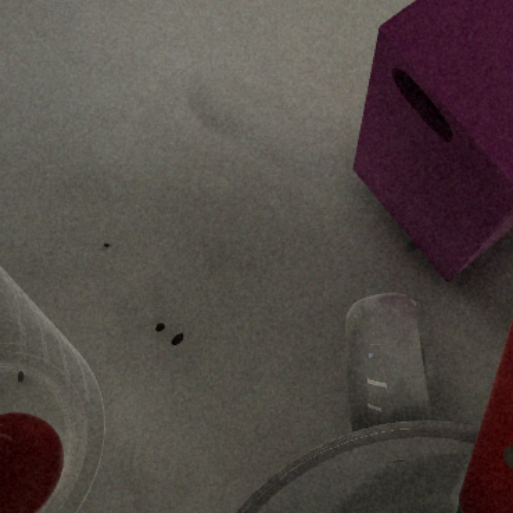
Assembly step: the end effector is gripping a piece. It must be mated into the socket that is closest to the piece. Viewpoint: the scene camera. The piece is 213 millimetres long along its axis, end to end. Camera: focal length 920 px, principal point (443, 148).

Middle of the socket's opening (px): (422, 104)
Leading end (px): (49, 424)
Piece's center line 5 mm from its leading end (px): (26, 447)
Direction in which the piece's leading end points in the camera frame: [0.64, -0.68, 0.37]
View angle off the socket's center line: 72°
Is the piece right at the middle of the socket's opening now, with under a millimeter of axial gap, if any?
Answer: No
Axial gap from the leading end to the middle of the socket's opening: 89.9 mm
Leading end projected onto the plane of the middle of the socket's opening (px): (440, 124)
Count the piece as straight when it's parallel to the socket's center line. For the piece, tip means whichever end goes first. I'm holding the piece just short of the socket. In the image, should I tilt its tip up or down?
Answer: Down
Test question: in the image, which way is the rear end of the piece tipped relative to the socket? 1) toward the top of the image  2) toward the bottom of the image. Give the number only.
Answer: 2
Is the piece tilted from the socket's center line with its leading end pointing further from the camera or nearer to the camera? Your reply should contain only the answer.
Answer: Further
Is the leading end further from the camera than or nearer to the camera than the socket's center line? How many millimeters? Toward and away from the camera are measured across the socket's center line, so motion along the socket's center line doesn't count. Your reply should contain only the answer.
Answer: Nearer, 1.4 mm
